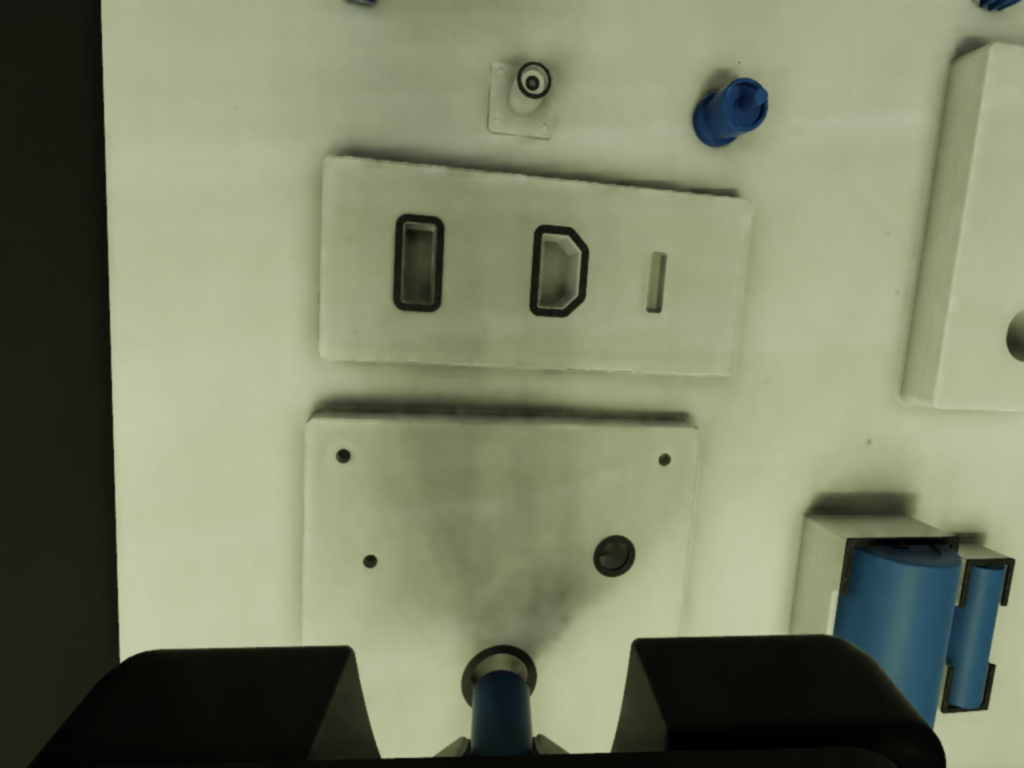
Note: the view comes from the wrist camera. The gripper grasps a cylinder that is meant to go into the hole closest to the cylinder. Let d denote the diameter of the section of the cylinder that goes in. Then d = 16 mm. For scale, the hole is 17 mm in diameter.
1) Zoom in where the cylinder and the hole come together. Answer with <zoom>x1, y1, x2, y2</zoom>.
<zoom>420, 588, 600, 768</zoom>
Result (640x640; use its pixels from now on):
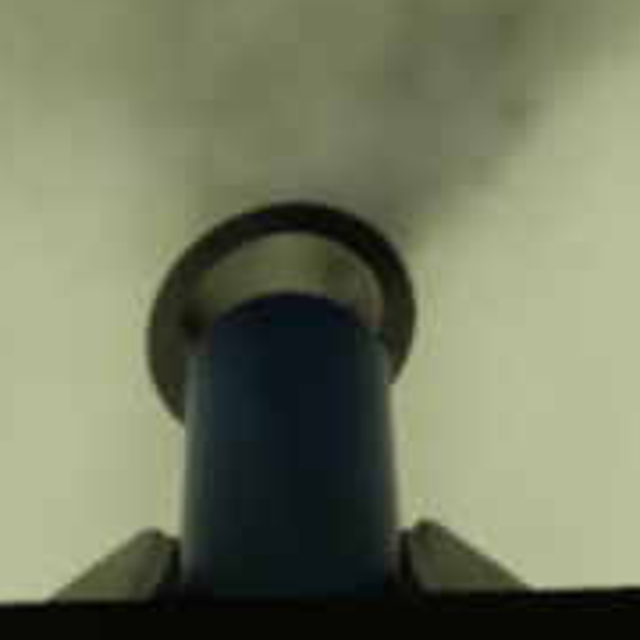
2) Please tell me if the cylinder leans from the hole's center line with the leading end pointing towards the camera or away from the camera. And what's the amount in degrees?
2° towards
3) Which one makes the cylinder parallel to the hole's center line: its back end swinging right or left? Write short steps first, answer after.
Leading end at [289, 375]
20 mm back along its center line: [290, 582]
If it were straight, that would be at [335, 563]
The difference has a component of 48.7 px left
At about 14.5 px/mm, that's 48.7 / 14.5 = 3.4 mm
Its back end leans asin(3.4 / 20) = 10° that way, so its leading end points right
=> right
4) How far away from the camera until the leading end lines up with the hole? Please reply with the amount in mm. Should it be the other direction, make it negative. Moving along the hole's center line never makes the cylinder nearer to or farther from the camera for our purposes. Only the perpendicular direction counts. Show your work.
Leading end at [289, 375], hole at [282, 330]
Gap along the axis ≈ 5.0 mm
Pushed straight in, it lands at [279, 335]
Its miss has a component of 3.6 px away from the camera
Scale that way ≈ 10.95 px/mm
Offset = 3.6 / 10.95 = 0.3 mm
=> -0.3
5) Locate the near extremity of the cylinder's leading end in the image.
[267, 288]
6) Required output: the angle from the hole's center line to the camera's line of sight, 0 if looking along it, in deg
36
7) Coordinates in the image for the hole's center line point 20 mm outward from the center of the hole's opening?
[326, 506]
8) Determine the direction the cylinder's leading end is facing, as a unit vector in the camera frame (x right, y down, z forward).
[-0.02, -0.20, 0.98]
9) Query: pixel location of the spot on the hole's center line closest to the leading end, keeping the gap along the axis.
[292, 370]
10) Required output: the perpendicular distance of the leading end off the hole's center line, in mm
0.5
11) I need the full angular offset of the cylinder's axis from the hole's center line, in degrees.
10
